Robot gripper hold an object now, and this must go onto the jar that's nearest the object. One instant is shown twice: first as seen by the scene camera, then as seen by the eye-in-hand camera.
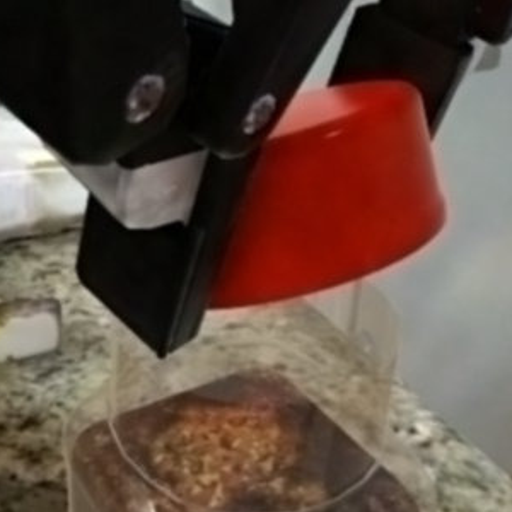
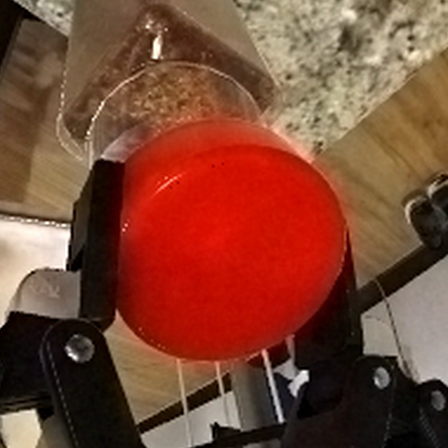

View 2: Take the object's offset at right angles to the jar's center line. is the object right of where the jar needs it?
yes

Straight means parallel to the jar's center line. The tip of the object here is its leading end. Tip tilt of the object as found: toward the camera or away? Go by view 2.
As found, the tip is tilted 18° away from the camera.

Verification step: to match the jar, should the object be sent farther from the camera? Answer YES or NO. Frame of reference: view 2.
NO

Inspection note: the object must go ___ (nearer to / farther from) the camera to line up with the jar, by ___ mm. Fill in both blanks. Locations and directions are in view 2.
Nearer to, 3.0 mm

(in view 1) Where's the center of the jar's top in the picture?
(252, 308)

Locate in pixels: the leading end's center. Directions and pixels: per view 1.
(276, 241)

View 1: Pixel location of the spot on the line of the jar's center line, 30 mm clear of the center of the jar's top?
(263, 150)

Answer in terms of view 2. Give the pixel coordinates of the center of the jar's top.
(185, 190)

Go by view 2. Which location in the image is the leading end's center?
(211, 225)

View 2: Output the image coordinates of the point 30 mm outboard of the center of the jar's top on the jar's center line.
(202, 278)

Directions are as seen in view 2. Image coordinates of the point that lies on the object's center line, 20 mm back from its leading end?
(234, 264)

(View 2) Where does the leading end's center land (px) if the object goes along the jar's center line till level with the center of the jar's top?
(204, 195)

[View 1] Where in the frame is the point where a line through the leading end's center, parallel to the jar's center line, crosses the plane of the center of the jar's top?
(272, 297)
